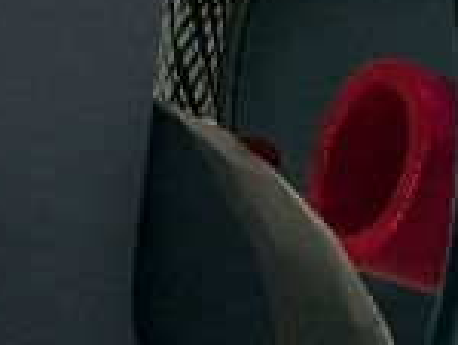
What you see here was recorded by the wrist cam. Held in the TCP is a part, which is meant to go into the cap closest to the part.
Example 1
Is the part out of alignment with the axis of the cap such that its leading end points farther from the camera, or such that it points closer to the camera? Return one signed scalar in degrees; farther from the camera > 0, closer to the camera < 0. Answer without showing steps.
18

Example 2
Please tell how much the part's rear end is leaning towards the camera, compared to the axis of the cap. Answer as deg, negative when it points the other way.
18

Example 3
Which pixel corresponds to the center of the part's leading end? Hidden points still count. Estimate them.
(273, 162)

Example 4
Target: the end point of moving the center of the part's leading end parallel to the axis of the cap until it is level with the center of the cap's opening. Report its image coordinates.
(312, 176)

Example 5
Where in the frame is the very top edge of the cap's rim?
(385, 83)

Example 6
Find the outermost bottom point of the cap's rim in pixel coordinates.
(338, 234)

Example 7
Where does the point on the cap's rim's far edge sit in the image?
(326, 146)

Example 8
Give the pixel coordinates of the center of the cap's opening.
(362, 158)

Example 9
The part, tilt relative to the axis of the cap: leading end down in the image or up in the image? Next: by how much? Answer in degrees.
9° up

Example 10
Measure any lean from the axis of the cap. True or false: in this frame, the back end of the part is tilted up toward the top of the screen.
False

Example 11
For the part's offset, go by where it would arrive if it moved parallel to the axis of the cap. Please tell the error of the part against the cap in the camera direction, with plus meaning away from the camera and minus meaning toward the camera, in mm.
+7 mm

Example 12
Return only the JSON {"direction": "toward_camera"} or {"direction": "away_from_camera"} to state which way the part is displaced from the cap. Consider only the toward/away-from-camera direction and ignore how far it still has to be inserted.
{"direction": "away_from_camera"}

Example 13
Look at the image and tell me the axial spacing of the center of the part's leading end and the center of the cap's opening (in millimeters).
3
